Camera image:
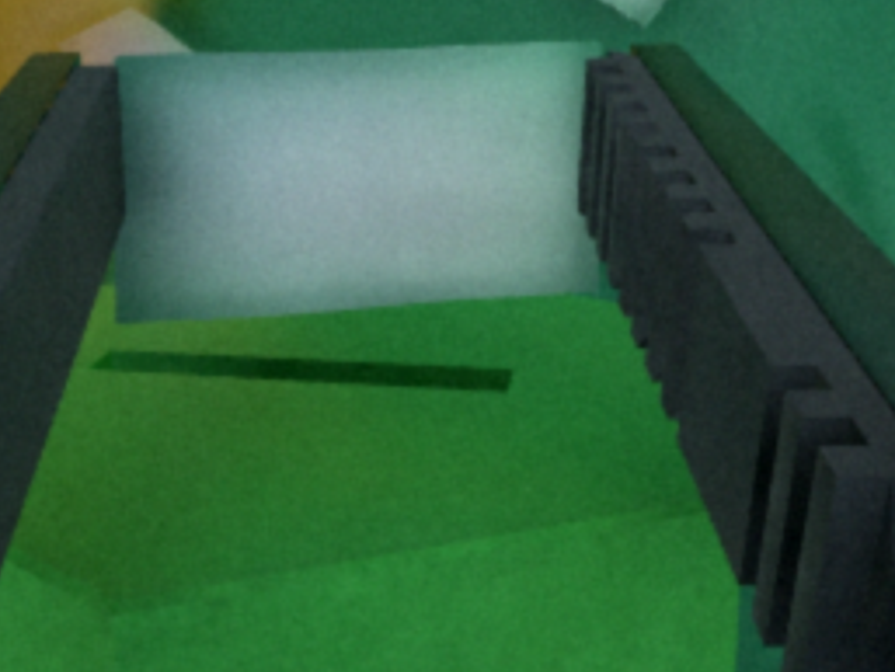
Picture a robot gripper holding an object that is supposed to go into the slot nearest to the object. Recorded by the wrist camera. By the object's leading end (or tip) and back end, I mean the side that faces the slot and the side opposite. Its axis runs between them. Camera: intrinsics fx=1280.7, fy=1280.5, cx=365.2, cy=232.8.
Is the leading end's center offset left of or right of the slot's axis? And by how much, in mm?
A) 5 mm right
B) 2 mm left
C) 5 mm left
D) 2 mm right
A
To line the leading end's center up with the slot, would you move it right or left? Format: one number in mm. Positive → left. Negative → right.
5
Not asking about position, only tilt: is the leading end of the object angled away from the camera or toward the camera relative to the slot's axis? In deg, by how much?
toward, 1 deg
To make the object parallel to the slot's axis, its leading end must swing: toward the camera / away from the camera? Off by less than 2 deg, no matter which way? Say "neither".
neither
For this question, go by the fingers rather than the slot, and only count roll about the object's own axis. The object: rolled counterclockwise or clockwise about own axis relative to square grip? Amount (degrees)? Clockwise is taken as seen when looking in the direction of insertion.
counterclockwise, 2 deg
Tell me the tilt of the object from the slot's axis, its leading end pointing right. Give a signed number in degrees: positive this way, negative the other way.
0
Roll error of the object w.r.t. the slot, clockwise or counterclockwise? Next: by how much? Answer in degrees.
counterclockwise, 14 deg
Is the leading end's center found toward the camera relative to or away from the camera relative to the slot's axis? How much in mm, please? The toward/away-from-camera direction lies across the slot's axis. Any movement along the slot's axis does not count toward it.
toward, 21 mm
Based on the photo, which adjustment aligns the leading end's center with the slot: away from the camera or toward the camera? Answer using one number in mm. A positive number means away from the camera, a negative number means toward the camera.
21
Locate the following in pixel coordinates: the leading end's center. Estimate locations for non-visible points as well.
[358, 310]
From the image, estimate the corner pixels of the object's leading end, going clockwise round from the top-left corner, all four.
[121, 314], [589, 296], [598, 305], [115, 324]
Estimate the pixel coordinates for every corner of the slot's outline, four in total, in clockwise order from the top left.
[85, 369], [111, 349], [513, 369], [507, 392]
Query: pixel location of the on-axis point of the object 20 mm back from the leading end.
[350, 56]
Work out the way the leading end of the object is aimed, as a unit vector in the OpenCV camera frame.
[0.03, 0.98, 0.20]
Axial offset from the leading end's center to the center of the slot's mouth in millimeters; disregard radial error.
12 mm
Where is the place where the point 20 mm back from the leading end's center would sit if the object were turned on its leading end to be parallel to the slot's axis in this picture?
[353, 56]
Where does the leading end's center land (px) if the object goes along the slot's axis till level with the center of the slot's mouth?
[360, 450]
